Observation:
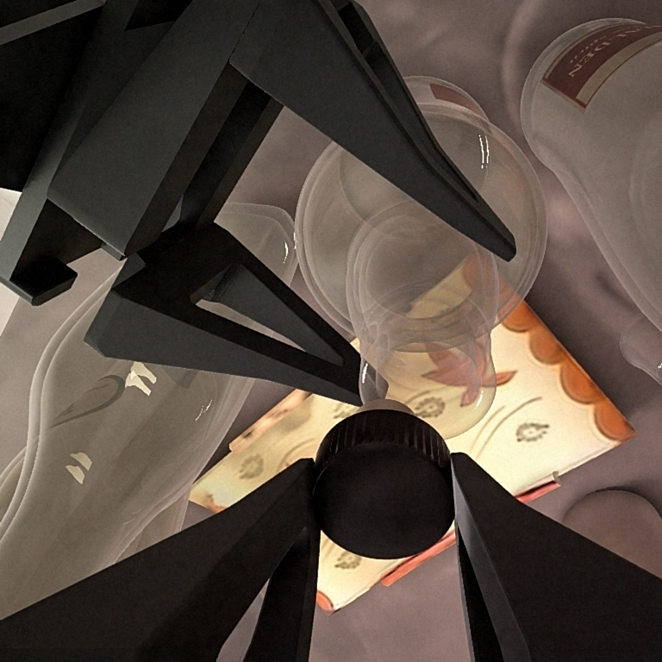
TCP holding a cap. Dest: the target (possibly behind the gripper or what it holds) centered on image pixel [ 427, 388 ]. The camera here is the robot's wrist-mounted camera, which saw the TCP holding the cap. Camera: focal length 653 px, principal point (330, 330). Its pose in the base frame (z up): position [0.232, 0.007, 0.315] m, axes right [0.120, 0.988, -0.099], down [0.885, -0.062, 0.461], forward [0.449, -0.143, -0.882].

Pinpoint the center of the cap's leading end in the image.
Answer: (384, 425)
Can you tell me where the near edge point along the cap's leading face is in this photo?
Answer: (384, 396)
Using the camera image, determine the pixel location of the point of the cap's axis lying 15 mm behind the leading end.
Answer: (383, 466)
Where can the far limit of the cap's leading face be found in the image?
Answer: (385, 454)
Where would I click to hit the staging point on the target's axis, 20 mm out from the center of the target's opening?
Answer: (430, 444)
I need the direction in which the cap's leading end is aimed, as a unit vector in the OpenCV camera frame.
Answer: [0.09, -0.42, 0.90]
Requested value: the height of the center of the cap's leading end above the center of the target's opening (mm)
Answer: 1.1
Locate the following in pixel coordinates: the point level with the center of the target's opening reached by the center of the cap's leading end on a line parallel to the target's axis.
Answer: (385, 423)
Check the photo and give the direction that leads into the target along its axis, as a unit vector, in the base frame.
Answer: [0.00, 0.00, -1.00]
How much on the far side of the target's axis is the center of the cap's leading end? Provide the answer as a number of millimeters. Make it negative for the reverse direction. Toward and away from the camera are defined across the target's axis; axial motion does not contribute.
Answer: 9.3
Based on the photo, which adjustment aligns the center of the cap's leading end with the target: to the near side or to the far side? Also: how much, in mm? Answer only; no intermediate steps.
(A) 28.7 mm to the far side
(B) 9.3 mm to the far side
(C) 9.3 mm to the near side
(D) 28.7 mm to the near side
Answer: C
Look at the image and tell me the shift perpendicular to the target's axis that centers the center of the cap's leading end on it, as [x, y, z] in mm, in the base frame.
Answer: [-8.7, 10.0, 0.0]
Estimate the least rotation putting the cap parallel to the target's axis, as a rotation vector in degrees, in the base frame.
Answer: [1, 2, 0]
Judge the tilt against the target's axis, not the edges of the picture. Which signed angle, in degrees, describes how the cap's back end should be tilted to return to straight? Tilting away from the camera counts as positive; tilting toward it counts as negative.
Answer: +2.5°
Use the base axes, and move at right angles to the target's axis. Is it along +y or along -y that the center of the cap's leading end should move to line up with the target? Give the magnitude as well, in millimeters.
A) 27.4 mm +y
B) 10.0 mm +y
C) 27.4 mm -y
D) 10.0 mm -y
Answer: B
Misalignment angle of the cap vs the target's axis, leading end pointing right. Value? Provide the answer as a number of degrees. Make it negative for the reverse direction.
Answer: -0.6
